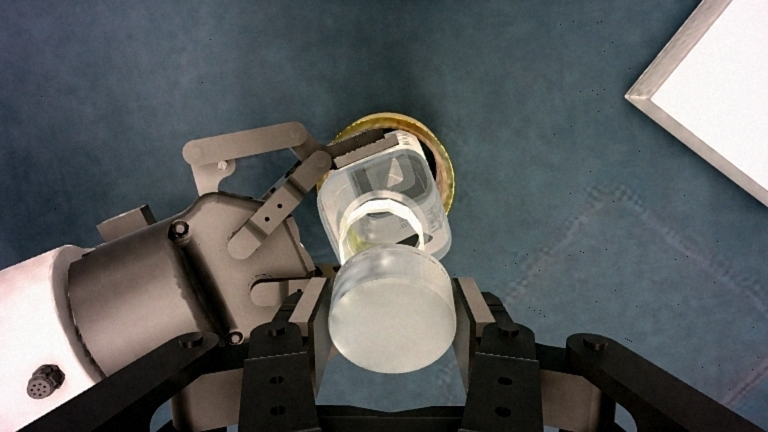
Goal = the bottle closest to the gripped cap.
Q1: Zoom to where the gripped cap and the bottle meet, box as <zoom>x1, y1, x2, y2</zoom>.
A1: <zoom>280, 182, 530, 432</zoom>
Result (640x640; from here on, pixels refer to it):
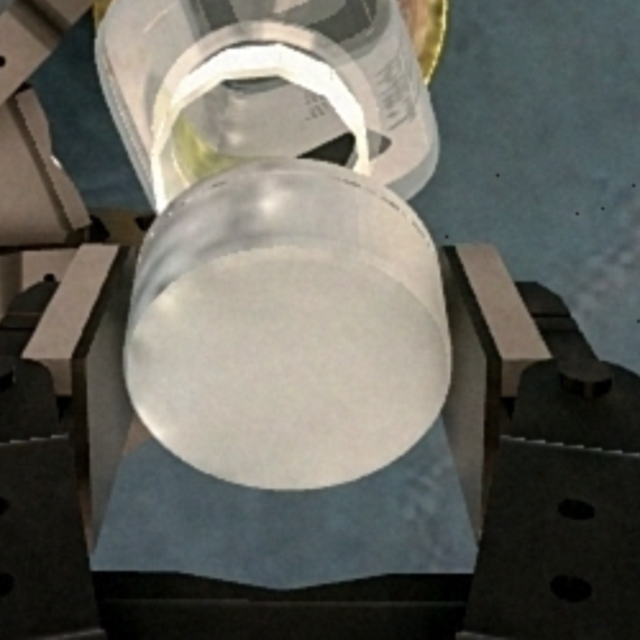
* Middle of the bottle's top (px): [260, 173]
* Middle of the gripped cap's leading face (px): [287, 284]
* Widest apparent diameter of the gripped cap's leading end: 303 px
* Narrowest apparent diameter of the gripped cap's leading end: 240 px
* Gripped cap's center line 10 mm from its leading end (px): [287, 334]
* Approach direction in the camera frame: [0.03, -0.26, 0.96]
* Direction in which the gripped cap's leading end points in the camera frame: [0.02, -0.48, 0.87]
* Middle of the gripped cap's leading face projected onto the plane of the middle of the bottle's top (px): [289, 206]
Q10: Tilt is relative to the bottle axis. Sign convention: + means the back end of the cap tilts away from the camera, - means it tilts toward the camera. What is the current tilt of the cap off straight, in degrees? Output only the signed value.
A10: +13.7
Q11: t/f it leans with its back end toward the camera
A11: false
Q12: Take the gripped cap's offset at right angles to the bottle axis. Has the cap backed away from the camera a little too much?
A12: Yes
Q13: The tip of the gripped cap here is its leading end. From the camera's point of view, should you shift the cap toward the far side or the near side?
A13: The near side
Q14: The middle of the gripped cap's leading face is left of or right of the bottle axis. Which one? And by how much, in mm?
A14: 5 mm right
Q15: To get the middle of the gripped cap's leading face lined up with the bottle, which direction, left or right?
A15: Left
